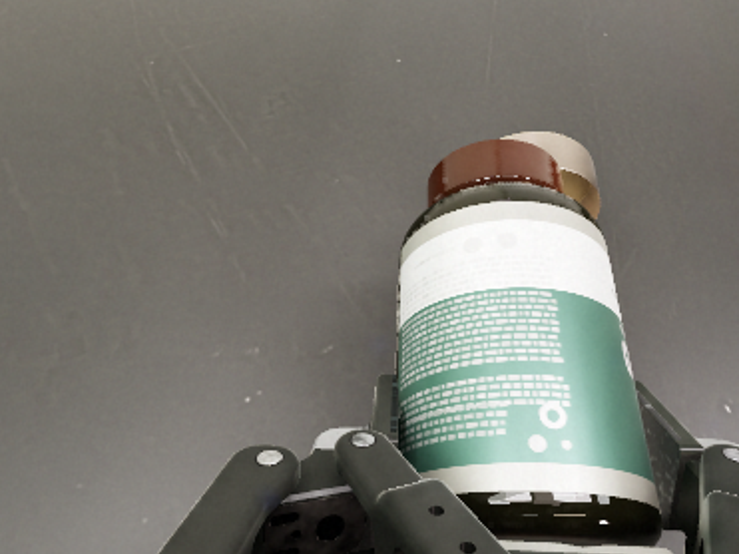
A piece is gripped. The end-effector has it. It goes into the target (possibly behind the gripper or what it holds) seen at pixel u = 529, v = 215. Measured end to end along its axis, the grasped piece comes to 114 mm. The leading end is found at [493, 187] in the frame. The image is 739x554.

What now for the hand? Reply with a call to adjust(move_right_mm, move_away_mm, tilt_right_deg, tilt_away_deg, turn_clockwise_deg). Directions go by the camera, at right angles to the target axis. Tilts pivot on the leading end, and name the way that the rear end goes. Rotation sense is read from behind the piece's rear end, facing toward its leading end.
adjust(11.5, 27.5, 1, -3, 0)
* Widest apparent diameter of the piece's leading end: 134 px
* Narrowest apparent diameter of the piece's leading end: 86 px
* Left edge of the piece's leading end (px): [428, 196]
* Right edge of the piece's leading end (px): [561, 177]
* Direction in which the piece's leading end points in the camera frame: [0.04, -0.85, 0.52]
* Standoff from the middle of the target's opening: 8.1 mm
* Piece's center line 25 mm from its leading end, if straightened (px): [499, 244]
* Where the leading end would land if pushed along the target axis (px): [491, 170]
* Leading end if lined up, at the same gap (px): [531, 231]
